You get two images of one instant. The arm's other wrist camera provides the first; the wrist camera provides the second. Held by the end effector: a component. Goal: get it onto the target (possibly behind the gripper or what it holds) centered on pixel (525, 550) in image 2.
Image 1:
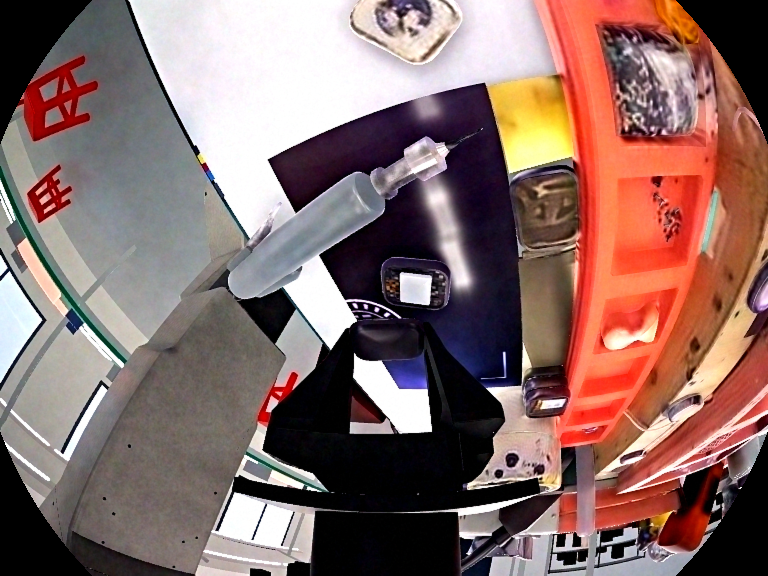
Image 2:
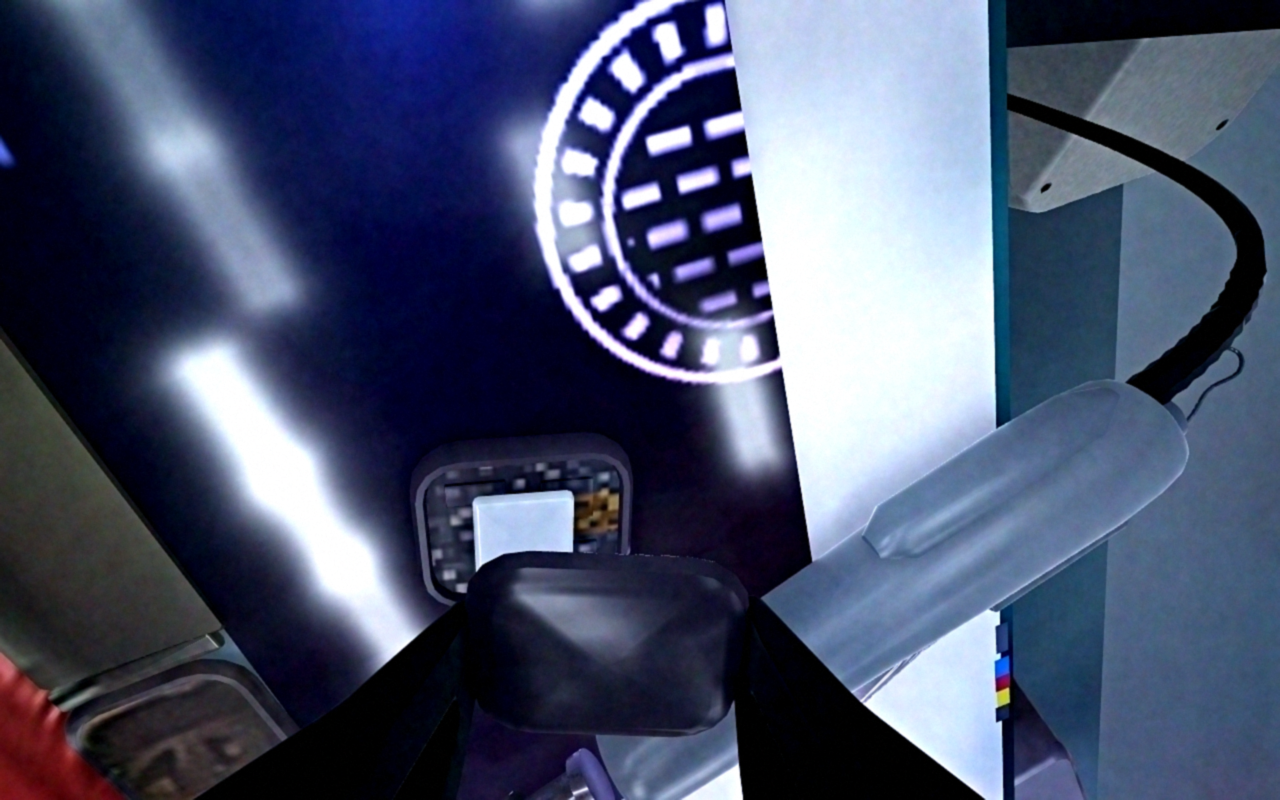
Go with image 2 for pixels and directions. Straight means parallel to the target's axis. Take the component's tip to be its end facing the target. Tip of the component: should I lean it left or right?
Left.
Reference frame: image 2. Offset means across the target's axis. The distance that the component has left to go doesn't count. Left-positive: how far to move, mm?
11.0 mm
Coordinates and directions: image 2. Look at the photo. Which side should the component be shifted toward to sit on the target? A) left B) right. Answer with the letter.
A
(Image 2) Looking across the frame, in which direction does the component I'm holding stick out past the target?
To the right.
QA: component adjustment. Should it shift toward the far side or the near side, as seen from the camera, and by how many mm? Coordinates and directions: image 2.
Far side, 5.8 mm
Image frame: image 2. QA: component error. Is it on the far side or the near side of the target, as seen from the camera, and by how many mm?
Near side, 5.8 mm
